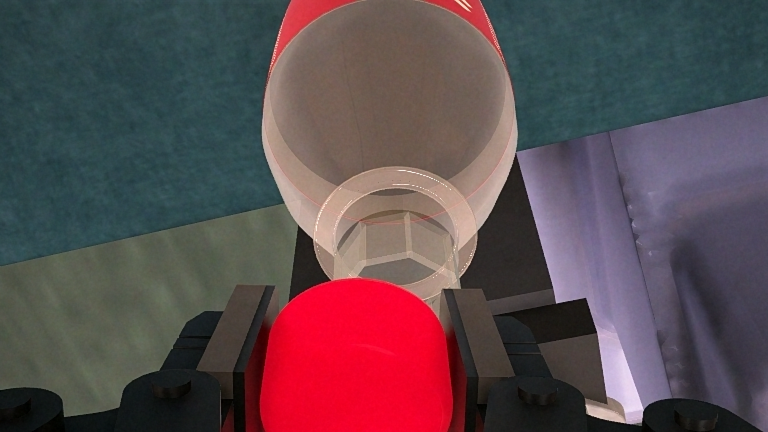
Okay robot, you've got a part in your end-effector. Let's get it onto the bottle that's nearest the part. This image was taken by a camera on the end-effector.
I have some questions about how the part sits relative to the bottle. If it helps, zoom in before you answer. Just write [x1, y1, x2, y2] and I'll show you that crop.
[90, 12, 510, 432]
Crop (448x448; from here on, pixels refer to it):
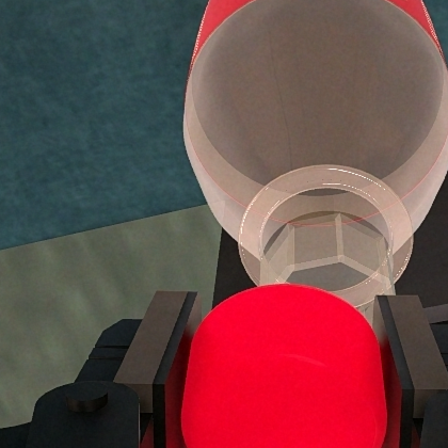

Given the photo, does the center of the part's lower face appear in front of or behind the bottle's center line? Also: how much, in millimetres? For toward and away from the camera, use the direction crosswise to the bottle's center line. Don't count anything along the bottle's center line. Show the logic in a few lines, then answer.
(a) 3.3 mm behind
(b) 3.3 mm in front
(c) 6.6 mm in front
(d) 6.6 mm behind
Leading end at [285, 354], bottle at [329, 312]
Gap along the axis ≈ 14.6 mm
Pushed straight on, it lands at [286, 297]
Its miss has a component of 15.4 px toward the viewer
Scale that way ≈ 4.72 px/mm
Offset = 15.4 / 4.72 = 3.3 mm
Final answer: b

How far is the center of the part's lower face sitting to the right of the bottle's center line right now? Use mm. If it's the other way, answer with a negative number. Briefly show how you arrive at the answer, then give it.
Leading end at [285, 354], bottle at [329, 312]
Gap along the axis ≈ 14.6 mm
Pushed straight on, it lands at [286, 297]
Its miss has a component of 42.8 px to the left
Scale that way ≈ 5.93 px/mm
Offset = 42.8 / 5.93 = 7.2 mm
Final answer: -7.2

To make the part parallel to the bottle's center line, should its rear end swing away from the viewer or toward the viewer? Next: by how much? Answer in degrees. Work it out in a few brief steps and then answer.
If it were straight, the part would be seen about 40° from end-on
It's seen about 41° from end-on
Its rear end leans 41 - 40 = 1° away from the viewer, so its leading end points toward the viewer
Final answer: Toward, 1 degree
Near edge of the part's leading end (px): [283, 279]
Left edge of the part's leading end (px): [191, 355]
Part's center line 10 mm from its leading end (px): [284, 399]
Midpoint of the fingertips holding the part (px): [286, 364]
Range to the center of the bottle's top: 16.7 cm
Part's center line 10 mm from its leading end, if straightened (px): [284, 399]
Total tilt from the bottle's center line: 1 degree
